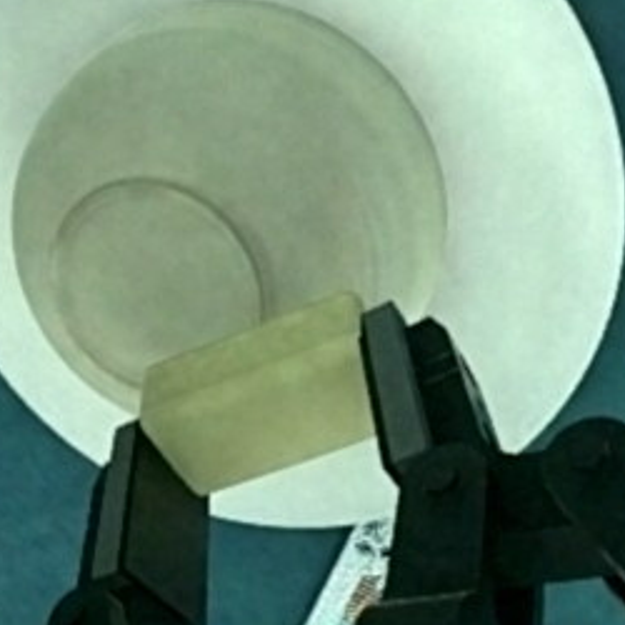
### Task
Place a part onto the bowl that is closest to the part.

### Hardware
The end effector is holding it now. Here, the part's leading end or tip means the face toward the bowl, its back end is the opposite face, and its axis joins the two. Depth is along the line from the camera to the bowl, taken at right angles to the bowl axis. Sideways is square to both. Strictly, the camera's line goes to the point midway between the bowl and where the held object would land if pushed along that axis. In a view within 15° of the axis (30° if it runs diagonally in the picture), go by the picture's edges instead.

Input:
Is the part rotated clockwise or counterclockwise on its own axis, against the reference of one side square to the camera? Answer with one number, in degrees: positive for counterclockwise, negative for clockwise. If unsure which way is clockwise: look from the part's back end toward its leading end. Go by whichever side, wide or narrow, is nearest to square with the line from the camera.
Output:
21
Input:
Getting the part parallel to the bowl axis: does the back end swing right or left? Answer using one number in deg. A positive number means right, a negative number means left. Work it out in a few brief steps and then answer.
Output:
Leading end at (268, 368)
10 mm back along its center line: (272, 407)
If it were straight, that would be at (253, 395)
The difference has a component of 23.5 px right
At about 5.68 px/mm, that's 23.5 / 5.68 = 4.1 mm
Its back end leans asin(4.1 / 10) = 24° that way, so its leading end points left
Answer: -24
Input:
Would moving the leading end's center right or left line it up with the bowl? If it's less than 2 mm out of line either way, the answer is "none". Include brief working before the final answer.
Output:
Leading end at (268, 368), bowl at (151, 294)
Gap along the axis ≈ 18.8 mm
Pushed straight on, it lands at (294, 325)
Its miss has a component of 131.6 px right
Scale that way ≈ 4.81 px/mm
Offset = 131.6 / 4.81 = 27.4 mm
Answer: left
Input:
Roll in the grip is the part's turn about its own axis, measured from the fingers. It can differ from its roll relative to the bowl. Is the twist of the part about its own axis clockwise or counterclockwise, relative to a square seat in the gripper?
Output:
clockwise
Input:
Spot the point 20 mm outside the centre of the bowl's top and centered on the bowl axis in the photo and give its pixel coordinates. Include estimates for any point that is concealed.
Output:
(110, 334)
